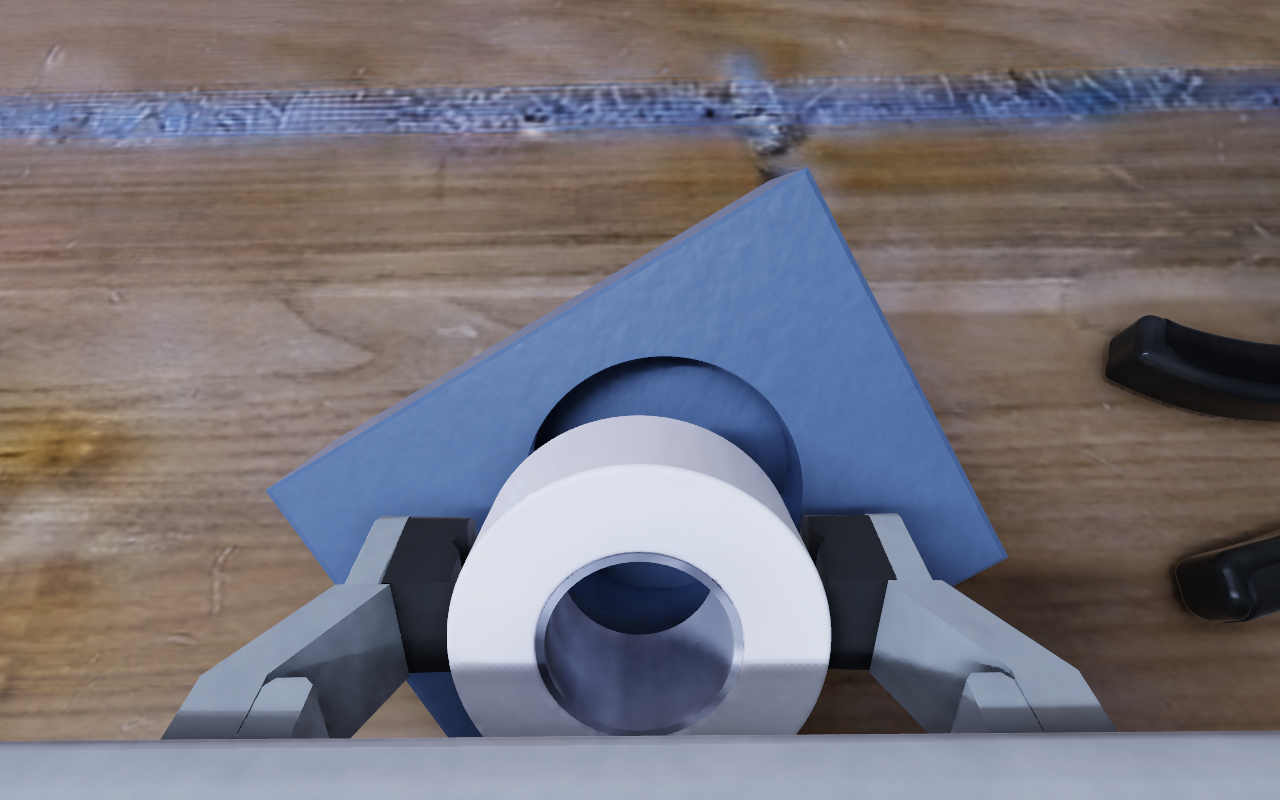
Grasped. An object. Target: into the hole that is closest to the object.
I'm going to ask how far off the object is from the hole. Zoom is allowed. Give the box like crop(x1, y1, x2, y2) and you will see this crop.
crop(340, 170, 930, 760)
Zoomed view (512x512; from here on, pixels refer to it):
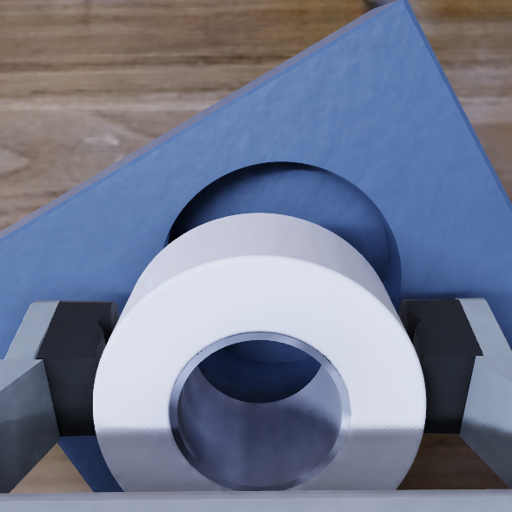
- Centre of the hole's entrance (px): (280,281)
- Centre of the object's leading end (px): (259,343)
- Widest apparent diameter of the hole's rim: 243 px
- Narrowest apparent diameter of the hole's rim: 229 px
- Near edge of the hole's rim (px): (271,161)
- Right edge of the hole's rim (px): (401,272)
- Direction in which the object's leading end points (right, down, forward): [0.00, -0.25, 0.97]
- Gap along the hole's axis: 19.5 mm
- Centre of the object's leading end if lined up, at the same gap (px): (284,316)
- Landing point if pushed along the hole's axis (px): (258,305)
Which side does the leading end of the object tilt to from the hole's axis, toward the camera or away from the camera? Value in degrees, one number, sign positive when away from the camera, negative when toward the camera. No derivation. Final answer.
-1.6
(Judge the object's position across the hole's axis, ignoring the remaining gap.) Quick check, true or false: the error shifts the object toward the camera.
False
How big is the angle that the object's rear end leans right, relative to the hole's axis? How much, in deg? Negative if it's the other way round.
-0.8
